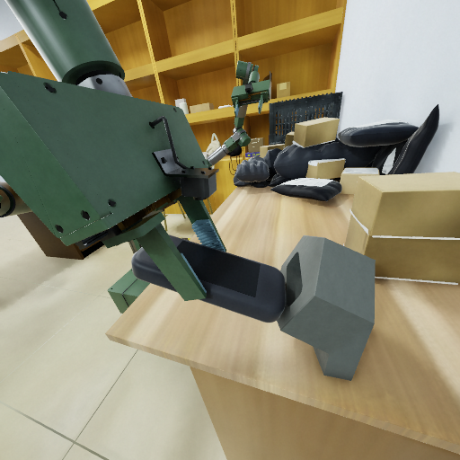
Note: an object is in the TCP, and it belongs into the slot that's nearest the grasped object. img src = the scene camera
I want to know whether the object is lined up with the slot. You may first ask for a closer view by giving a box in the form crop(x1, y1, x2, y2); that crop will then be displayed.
crop(120, 160, 340, 380)
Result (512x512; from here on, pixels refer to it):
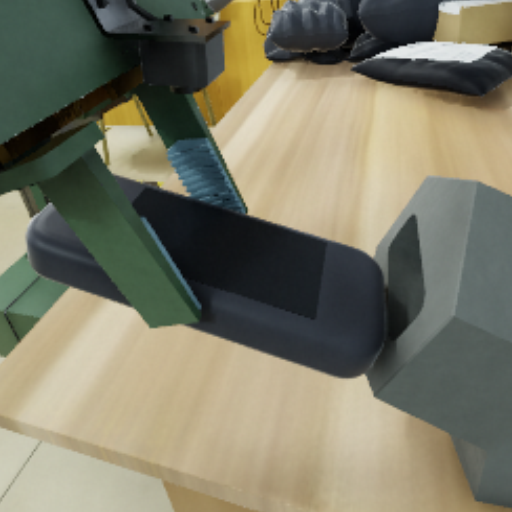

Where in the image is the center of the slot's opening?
(403, 270)

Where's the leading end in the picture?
(379, 316)

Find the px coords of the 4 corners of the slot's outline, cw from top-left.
(415, 208), (426, 306), (388, 348), (387, 246)

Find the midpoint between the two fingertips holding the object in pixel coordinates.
(205, 259)

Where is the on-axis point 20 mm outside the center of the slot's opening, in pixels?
(363, 252)

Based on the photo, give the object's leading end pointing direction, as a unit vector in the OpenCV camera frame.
[0.95, 0.28, -0.11]

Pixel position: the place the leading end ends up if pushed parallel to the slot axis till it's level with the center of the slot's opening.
(387, 320)

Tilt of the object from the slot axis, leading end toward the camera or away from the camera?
toward

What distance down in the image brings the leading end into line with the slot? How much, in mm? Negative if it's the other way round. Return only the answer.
-23.2

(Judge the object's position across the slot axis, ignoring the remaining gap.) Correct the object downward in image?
No

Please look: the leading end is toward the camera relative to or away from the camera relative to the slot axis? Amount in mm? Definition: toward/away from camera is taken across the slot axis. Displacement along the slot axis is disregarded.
Unclear from this view: probably between 13.0 mm toward and 2.0 mm toward. A closer look or another angle would help.

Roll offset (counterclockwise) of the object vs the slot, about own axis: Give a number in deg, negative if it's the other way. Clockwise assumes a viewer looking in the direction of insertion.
0
